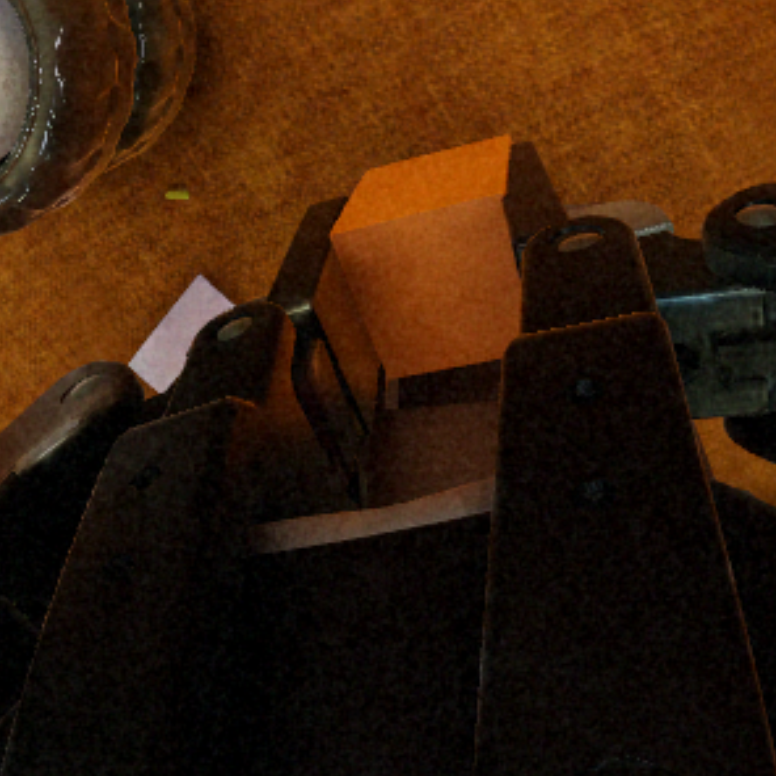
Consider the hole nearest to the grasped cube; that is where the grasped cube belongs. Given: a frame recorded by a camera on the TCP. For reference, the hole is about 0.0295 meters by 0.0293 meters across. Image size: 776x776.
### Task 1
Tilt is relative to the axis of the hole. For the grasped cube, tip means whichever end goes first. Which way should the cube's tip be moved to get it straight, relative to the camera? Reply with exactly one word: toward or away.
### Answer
away
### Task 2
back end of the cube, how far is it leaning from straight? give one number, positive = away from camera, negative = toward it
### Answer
+10°
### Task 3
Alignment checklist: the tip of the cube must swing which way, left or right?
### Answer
left
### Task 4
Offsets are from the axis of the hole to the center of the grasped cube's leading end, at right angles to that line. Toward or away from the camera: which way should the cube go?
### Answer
Away from the camera
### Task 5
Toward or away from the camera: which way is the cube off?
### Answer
Toward the camera
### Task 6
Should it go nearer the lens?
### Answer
No
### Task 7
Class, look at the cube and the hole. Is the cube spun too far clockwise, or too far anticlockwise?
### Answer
clockwise
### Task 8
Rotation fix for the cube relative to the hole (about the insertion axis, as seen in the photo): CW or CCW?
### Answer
CCW
